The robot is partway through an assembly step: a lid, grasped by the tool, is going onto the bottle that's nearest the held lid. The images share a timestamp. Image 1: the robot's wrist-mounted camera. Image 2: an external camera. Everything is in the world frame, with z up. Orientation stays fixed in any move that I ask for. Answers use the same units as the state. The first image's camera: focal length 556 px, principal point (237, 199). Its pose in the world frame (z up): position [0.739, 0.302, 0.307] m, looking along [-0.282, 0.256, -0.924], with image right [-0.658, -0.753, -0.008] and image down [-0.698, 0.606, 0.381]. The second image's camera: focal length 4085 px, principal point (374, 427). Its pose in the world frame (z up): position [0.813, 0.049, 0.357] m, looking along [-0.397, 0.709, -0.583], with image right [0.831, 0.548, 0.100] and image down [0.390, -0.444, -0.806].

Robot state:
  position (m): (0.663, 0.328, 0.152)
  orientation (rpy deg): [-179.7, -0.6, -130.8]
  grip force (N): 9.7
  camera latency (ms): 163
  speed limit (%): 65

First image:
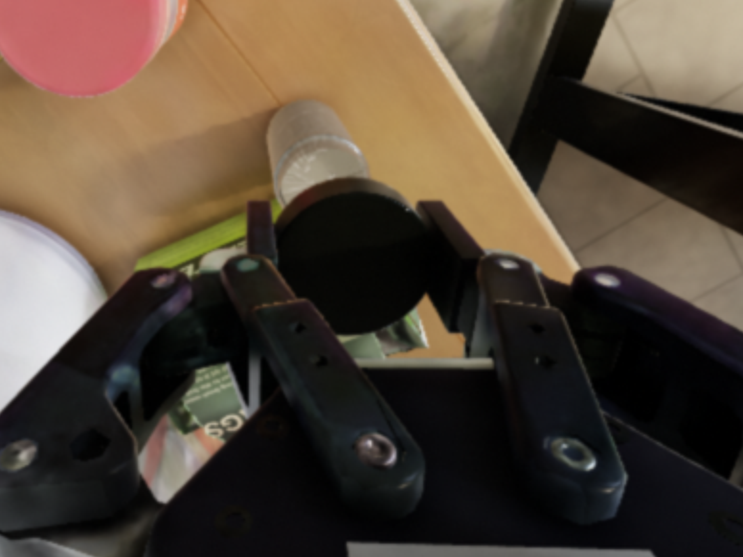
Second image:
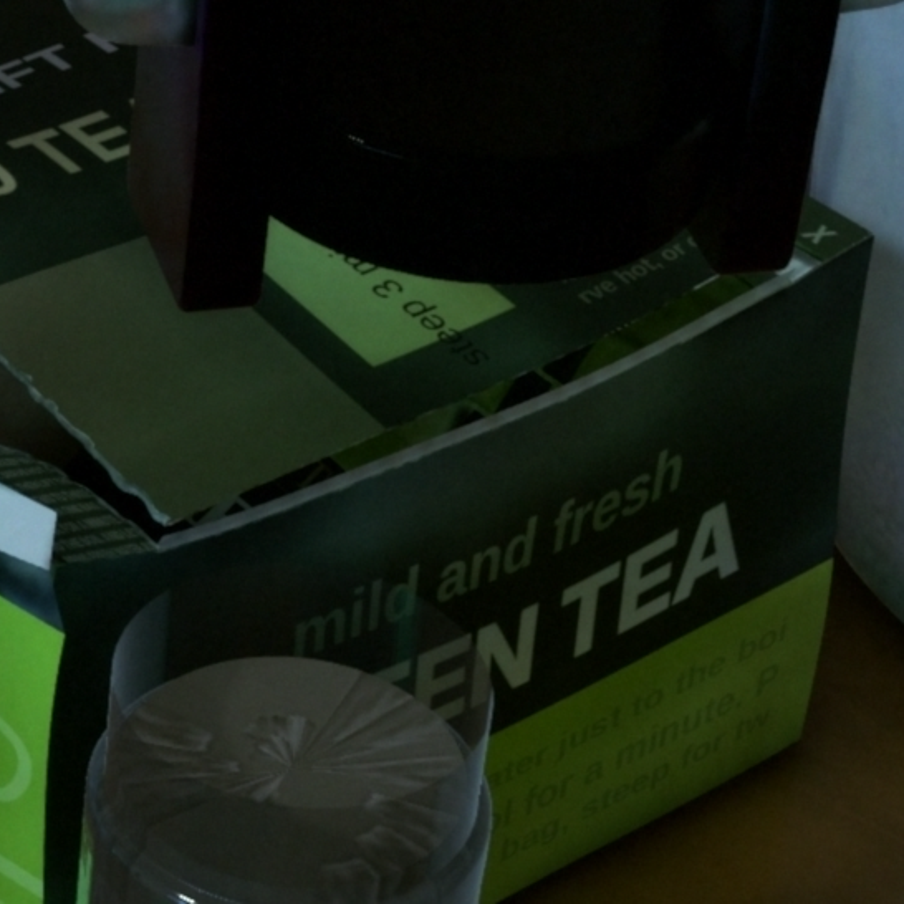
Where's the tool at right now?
(0.663, 0.328, 0.152)
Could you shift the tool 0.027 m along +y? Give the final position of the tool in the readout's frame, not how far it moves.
(0.663, 0.355, 0.152)
